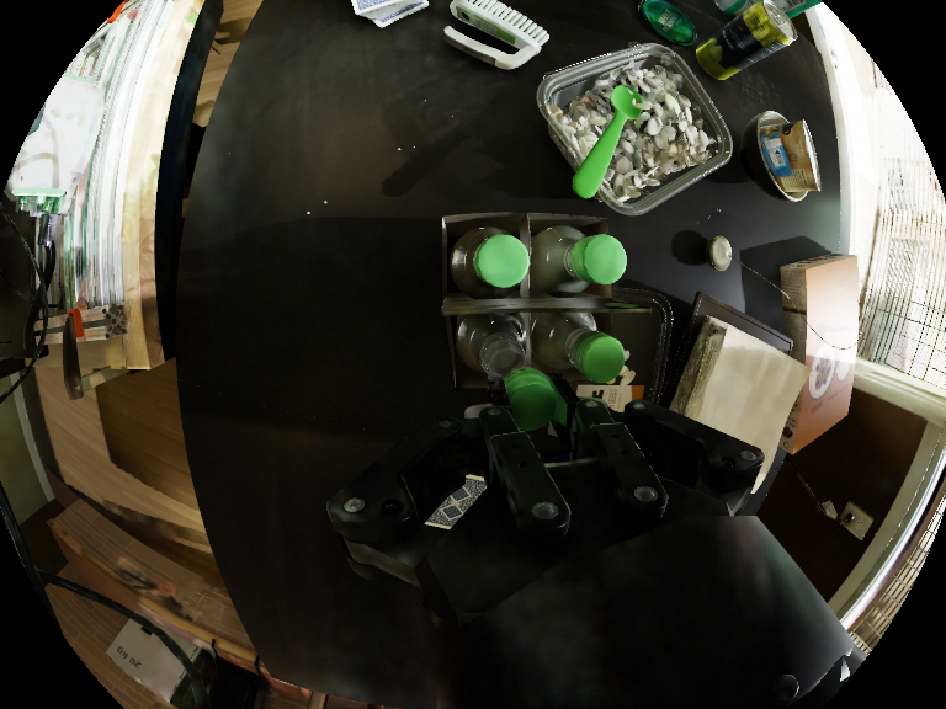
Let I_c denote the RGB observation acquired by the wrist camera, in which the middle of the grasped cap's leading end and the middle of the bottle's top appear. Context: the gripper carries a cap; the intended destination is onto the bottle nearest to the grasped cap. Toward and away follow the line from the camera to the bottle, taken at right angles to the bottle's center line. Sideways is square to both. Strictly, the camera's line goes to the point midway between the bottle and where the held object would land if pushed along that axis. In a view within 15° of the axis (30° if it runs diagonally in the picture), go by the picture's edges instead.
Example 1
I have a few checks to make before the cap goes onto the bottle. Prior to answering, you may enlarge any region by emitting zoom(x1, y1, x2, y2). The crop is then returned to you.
zoom(460, 310, 590, 440)
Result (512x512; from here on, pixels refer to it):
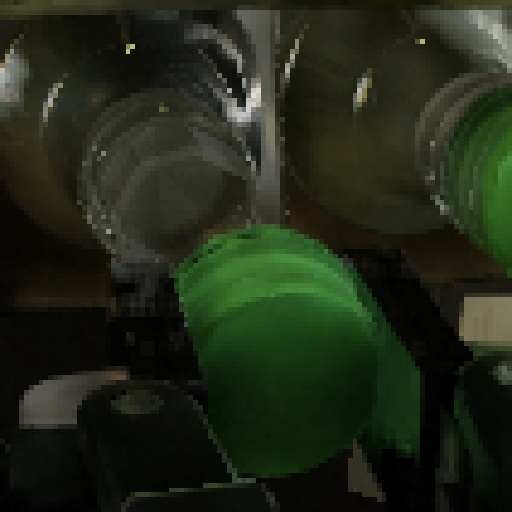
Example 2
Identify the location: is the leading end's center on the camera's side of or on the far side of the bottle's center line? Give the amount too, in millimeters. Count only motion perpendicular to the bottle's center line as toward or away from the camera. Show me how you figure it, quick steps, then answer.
Leading end at x=255, y=315, bottle at x=190, y=222
Gap along the axis ≈ 5.6 mm
Pushed straight on, it lands at x=247, y=300
Its miss has a component of 96.3 px away from the camera
Scale that way ≈ 7.38 px/mm
Offset = 96.3 / 7.38 = 13.0 mm
Answer: 13.0 mm to the far side
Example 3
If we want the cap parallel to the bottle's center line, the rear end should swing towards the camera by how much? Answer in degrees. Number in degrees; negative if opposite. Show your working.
If it were straight, the cap would be seen about 23° from end-on
It's seen about 31° from end-on
Its rear end leans 31 - 23 = 8° away from the camera, so its leading end points towards the camera
Answer: 8
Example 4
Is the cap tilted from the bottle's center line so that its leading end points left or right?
right
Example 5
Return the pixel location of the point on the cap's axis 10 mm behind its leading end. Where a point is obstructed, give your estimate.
x=271, y=356
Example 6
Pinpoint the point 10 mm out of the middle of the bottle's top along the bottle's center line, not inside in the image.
x=202, y=246
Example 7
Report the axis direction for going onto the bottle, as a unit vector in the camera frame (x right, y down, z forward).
[-0.06, -0.24, 0.97]
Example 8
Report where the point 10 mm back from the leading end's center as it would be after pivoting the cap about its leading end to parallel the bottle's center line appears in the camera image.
x=272, y=344
